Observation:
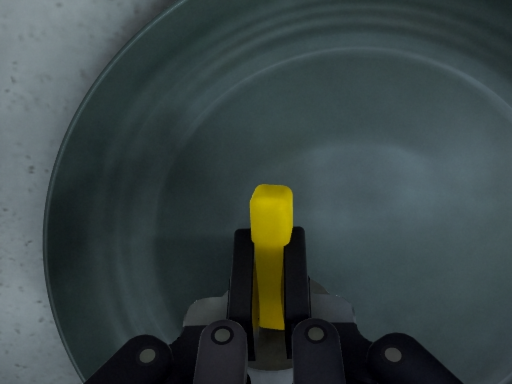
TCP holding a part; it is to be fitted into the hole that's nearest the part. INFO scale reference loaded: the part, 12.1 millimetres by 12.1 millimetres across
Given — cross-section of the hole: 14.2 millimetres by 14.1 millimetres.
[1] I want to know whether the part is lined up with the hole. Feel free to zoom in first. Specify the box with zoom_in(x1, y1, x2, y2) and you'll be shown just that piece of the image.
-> zoom_in(210, 184, 410, 384)
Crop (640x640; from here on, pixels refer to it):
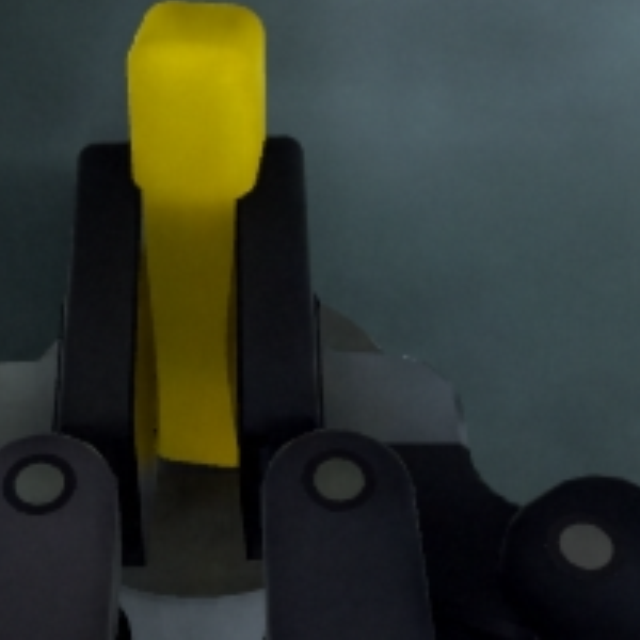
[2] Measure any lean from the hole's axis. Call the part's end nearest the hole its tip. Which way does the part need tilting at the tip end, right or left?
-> Right
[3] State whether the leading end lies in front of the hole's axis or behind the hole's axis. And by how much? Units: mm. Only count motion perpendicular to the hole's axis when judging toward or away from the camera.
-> 3.7 mm in front
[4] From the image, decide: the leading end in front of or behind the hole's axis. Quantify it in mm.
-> 3.7 mm in front
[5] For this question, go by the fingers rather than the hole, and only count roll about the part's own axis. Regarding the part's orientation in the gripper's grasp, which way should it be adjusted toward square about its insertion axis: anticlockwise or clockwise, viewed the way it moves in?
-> Anticlockwise
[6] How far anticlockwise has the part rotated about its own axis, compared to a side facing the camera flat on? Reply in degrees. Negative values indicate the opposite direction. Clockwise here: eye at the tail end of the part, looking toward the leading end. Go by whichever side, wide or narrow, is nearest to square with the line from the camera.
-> -11.2
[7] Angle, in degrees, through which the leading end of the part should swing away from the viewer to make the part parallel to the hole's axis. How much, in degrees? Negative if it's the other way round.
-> 5.6
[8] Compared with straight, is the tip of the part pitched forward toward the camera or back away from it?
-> The tip is pitched forward toward the camera.
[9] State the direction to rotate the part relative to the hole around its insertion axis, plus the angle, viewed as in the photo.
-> counterclockwise, 8.6°
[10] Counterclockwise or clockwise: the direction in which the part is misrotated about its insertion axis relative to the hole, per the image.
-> clockwise
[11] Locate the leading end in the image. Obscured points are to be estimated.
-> (207, 435)
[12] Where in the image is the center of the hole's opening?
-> (206, 422)
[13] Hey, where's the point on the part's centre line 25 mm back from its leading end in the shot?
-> (202, 256)
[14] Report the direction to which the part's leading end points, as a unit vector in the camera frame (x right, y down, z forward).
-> [0.04, 0.86, 0.50]
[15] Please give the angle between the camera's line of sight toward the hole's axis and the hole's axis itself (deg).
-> 40.2
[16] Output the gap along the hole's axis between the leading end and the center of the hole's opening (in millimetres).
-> 2.4
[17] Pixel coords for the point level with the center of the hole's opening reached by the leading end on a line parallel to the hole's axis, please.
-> (209, 449)
